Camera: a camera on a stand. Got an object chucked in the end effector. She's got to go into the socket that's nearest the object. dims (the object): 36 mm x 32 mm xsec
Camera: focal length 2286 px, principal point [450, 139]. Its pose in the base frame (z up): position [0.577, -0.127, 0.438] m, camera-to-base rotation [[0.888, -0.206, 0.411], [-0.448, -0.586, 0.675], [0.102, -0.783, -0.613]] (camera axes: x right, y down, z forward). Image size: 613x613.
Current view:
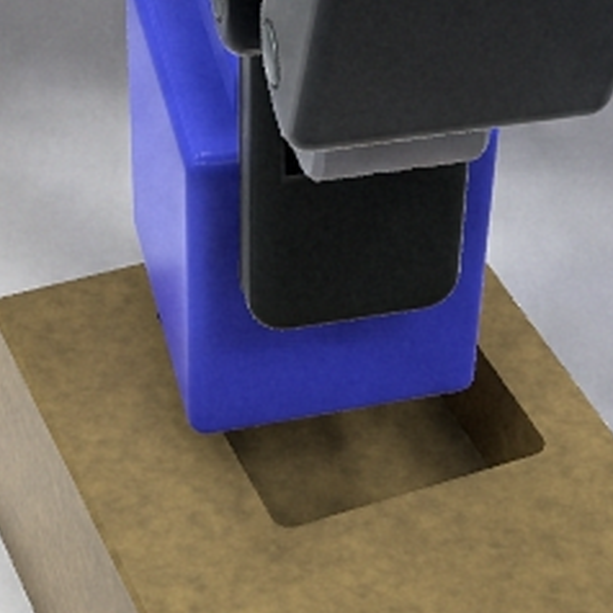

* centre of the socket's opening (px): [347, 377]
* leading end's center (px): [298, 305]
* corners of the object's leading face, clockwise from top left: [131, 222], [391, 184], [476, 395], [192, 444]
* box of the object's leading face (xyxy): [131, 184, 476, 444]
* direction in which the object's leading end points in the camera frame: [-0.07, 0.76, 0.65]
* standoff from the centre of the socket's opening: 3 mm
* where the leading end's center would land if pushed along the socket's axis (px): [296, 325]
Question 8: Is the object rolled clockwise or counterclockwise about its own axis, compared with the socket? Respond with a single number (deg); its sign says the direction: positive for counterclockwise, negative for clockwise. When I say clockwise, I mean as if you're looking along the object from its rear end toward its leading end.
-10
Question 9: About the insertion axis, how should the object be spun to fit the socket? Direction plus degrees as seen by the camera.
CCW 10°
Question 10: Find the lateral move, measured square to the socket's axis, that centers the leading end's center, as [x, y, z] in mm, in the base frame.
[2.0, -9.8, 0.0]
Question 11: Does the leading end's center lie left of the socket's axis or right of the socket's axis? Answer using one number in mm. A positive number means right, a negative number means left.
-6
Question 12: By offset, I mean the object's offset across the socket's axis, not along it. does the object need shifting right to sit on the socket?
yes
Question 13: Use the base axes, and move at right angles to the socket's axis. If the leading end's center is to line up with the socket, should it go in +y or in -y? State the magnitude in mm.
10 mm -y
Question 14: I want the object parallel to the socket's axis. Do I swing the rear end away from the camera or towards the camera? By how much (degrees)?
2 degrees away
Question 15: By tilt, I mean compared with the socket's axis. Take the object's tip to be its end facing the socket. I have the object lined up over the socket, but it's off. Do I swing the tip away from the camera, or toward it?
Toward the camera.
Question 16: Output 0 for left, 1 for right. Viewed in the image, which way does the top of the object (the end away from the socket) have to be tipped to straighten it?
1
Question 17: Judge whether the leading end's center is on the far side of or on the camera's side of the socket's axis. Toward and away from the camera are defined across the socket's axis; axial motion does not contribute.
far side
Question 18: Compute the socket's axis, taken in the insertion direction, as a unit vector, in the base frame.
[0.00, 0.00, -1.00]
